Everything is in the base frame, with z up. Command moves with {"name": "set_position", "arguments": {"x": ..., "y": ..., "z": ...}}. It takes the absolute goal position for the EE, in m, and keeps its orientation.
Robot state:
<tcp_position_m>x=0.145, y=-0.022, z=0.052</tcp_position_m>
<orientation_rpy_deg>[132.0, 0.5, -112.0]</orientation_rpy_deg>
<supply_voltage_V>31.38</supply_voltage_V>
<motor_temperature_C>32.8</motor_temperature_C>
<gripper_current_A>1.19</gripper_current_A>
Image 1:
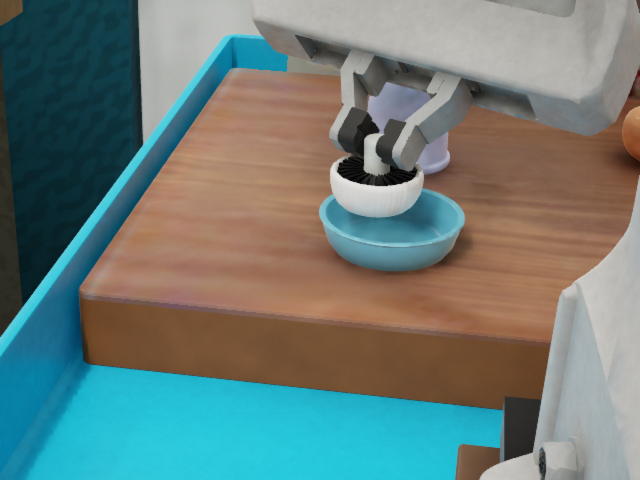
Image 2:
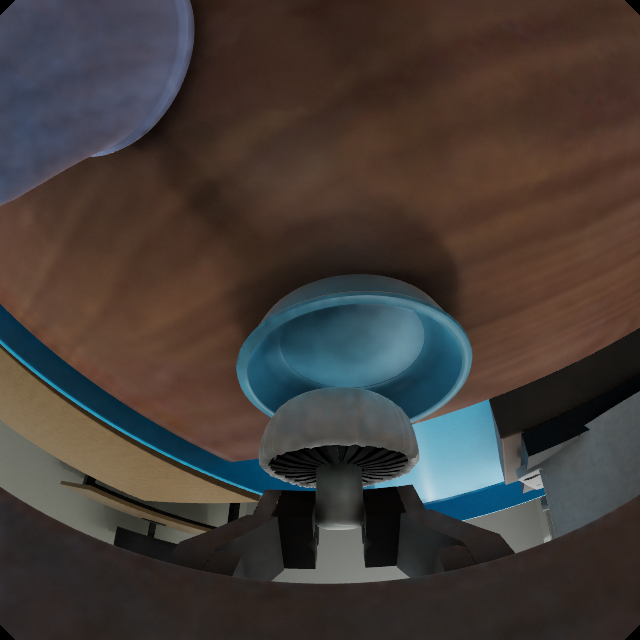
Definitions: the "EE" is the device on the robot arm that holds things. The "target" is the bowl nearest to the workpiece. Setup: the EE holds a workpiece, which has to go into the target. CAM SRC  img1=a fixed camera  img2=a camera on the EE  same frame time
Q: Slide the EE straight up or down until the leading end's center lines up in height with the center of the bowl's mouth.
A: {"name": "set_position", "arguments": {"x": 0.145, "y": -0.022, "z": 0.047}}
